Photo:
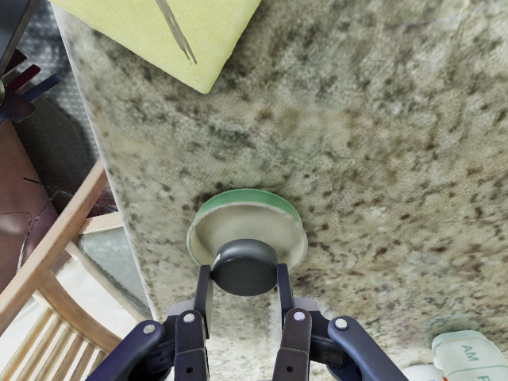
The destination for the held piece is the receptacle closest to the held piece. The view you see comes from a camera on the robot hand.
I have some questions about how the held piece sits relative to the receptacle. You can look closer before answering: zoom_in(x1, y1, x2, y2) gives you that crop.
zoom_in(120, 130, 350, 360)
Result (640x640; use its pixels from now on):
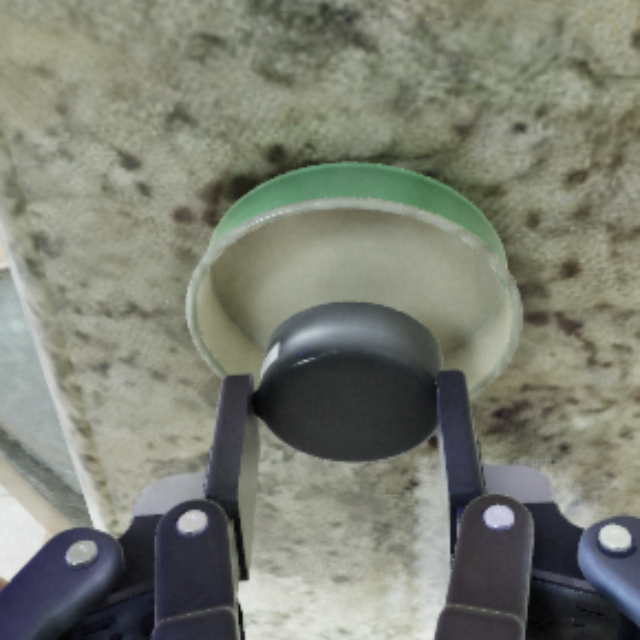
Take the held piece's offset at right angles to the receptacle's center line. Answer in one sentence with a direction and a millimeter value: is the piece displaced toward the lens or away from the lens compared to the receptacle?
It is displaced 8.1 mm away from the lens.
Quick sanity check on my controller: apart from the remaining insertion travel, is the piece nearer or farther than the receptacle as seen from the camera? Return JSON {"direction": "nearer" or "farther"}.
{"direction": "farther"}
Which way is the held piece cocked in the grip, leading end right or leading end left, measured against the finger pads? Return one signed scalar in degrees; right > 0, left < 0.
1
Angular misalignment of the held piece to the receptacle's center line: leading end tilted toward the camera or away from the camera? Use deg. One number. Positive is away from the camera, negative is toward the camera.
0
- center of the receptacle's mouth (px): (354, 328)
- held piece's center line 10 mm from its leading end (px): (351, 397)
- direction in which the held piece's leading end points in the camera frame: [0.01, -0.63, 0.78]
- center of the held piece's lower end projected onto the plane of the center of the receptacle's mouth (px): (353, 352)
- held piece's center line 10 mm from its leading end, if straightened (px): (351, 397)
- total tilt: 1°
